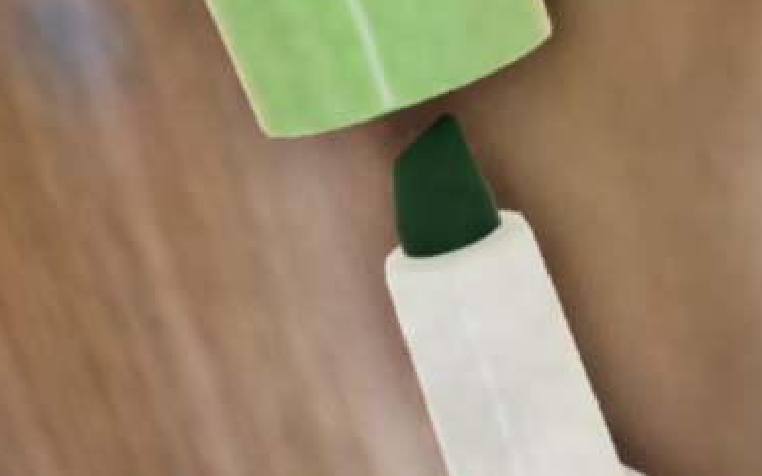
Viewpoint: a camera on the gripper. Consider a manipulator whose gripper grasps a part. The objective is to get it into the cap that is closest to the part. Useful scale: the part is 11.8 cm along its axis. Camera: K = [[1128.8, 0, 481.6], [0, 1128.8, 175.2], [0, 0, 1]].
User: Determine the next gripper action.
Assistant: It's lined up and straight, so push it straight in.
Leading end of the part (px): (425, 117)
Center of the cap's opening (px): (408, 80)
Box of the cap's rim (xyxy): [284, 34, 531, 130]
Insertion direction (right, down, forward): [-0.33, -0.91, -0.24]
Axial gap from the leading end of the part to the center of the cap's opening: 2 mm
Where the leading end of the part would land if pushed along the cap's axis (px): (412, 83)
